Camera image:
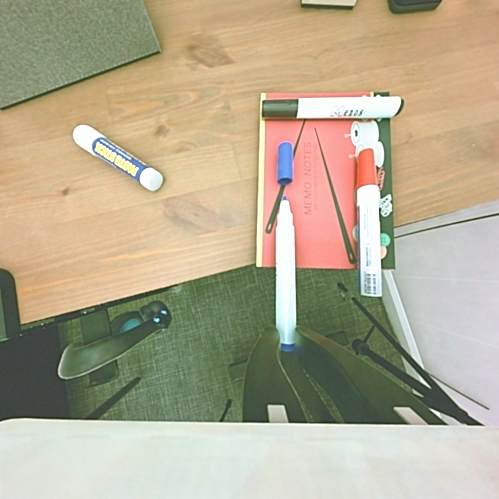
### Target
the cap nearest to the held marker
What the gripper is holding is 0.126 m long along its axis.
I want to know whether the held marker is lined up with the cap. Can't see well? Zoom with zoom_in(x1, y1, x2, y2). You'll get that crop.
zoom_in(240, 140, 340, 240)
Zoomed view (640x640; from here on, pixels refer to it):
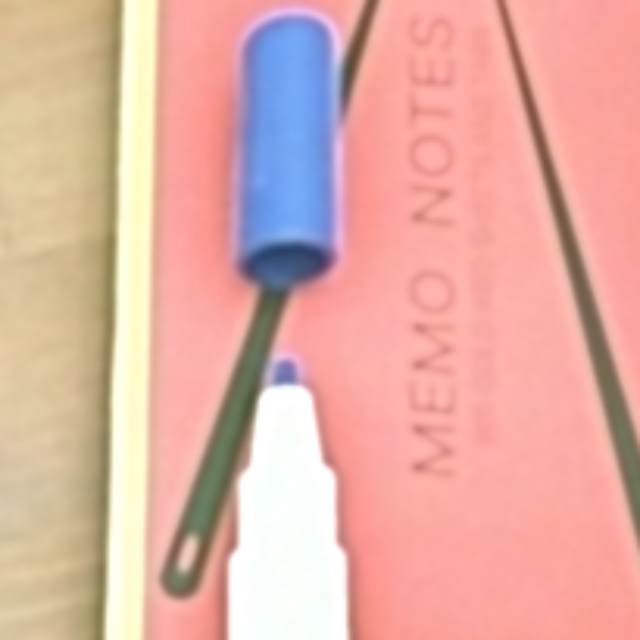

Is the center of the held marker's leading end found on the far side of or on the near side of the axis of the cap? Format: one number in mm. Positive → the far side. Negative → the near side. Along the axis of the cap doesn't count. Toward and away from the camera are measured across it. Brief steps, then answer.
Leading end at (285, 359), cap at (286, 264)
Gap along the axis ≈ 15.7 mm
Pushed straight in, it lands at (286, 253)
Its miss has a component of 11.2 px to the near side
Scale that way ≈ 3.45 px/mm
Offset = 11.2 / 3.45 = 3.2 mm
So: -3.2

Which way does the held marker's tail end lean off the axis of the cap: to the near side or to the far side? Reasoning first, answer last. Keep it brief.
If it were straight, the held marker would be seen about 67° from end-on
It's seen about 62° from end-on
Its tail end leans 67 - 62 = 5° to the near side, so its leading end points to the far side
So: Near side

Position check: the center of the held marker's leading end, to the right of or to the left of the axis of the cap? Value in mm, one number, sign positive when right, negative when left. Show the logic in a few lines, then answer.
Leading end at (285, 359), cap at (286, 264)
Gap along the axis ≈ 15.7 mm
Pushed straight in, it lands at (286, 253)
Its miss has a component of 0.1 px right
Scale that way ≈ 7.17 px/mm
Offset = 0.1 / 7.17 = 0.0 mm
So: 0.0

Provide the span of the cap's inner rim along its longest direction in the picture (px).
87

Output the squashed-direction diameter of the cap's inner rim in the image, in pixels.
41

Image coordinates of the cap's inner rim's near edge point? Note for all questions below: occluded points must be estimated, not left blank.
(286, 242)

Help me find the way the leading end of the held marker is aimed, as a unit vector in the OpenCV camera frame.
[0.03, -0.98, 0.18]
